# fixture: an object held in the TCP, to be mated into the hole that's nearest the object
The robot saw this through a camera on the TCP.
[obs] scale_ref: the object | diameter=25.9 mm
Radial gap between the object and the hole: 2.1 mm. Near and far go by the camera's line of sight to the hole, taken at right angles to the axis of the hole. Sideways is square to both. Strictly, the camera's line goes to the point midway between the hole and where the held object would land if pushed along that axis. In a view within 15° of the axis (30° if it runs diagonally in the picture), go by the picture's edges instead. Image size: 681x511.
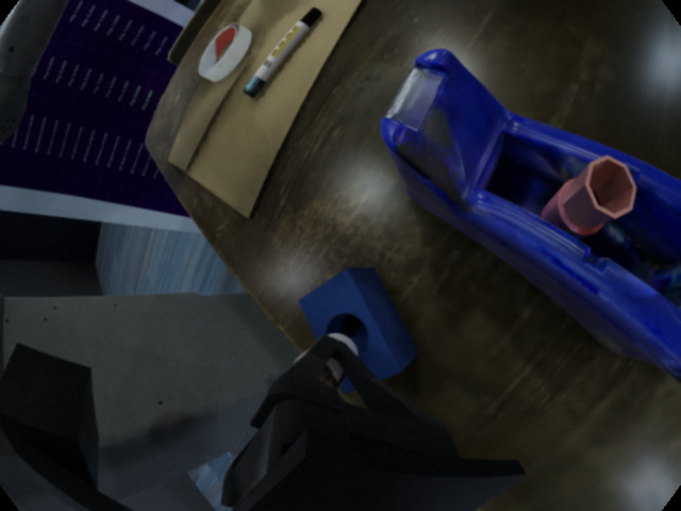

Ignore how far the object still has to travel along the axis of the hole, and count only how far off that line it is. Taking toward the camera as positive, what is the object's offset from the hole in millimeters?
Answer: -4.6 mm
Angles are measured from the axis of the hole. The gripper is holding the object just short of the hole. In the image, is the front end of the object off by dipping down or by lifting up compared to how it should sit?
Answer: up
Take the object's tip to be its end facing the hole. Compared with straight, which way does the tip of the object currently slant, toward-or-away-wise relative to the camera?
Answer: Away from the camera
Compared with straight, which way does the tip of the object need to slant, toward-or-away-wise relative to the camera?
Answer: Toward the camera
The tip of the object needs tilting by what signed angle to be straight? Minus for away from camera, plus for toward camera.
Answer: +5°
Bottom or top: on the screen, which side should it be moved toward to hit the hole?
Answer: top
